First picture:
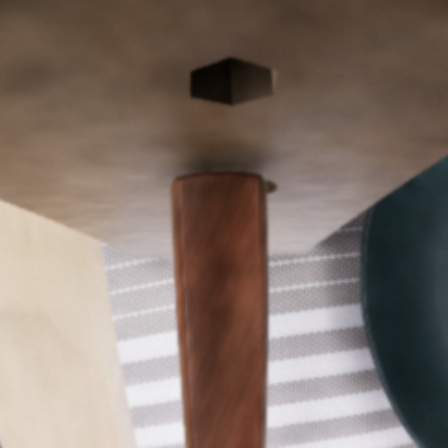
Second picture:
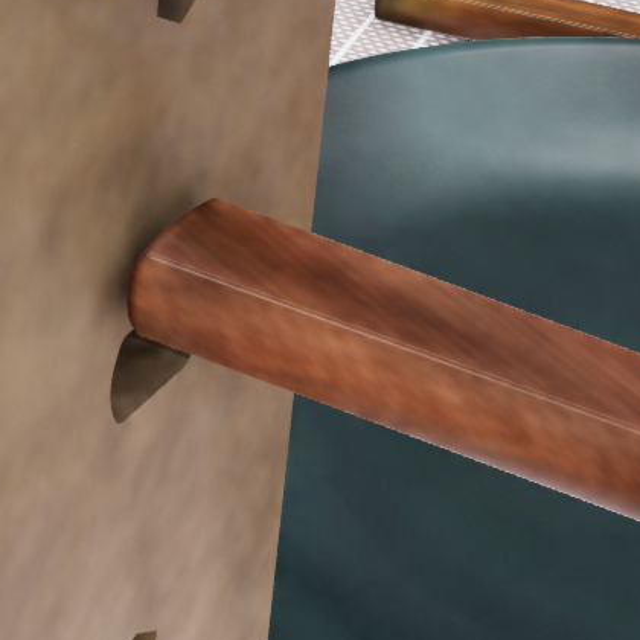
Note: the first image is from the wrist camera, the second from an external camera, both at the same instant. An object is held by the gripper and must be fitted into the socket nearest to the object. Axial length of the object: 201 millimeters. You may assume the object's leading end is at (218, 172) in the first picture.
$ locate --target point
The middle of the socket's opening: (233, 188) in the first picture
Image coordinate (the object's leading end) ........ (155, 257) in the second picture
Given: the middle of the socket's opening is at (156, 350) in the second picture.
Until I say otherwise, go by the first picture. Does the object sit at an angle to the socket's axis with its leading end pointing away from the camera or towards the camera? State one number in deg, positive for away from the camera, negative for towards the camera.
0

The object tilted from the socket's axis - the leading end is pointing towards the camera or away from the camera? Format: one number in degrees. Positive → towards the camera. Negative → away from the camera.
0

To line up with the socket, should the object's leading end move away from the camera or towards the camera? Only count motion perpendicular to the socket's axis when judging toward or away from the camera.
away

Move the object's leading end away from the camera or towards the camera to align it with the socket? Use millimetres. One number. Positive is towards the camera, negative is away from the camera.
-12.4
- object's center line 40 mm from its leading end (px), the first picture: (224, 399)
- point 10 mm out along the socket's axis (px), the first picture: (235, 235)
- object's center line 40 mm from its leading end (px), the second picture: (539, 397)
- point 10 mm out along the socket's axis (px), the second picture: (244, 384)
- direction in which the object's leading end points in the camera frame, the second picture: [-0.82, -0.33, 0.46]
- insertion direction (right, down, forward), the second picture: [-0.82, -0.33, 0.47]
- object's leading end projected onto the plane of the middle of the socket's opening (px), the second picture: (150, 256)
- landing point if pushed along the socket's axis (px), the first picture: (217, 169)

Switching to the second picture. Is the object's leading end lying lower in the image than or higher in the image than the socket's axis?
higher

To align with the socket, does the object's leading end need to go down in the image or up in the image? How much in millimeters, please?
down, 8.5 mm

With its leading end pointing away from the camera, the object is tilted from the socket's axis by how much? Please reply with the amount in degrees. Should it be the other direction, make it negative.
0
